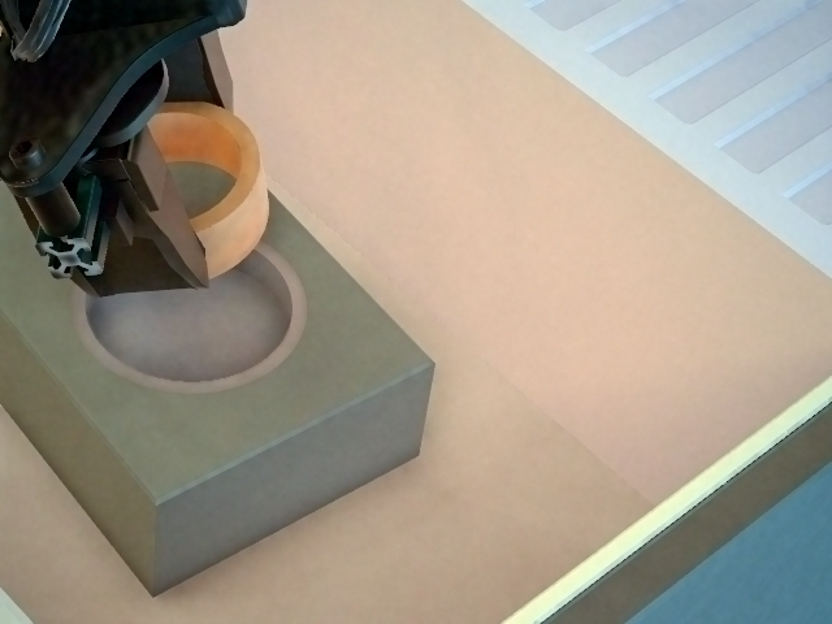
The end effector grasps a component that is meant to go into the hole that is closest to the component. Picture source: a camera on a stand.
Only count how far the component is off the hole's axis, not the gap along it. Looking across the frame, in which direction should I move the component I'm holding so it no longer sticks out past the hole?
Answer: To the right.

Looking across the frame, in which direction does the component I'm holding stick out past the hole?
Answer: To the left.

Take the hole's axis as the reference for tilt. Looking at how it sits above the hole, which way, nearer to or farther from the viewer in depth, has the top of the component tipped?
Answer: Toward the viewer

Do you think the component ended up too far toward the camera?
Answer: No

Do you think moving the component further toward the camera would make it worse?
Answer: No

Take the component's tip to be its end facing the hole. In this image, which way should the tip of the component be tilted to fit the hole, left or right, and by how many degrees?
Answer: Left, 10 degrees

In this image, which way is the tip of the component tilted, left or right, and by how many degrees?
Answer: Right, 10 degrees
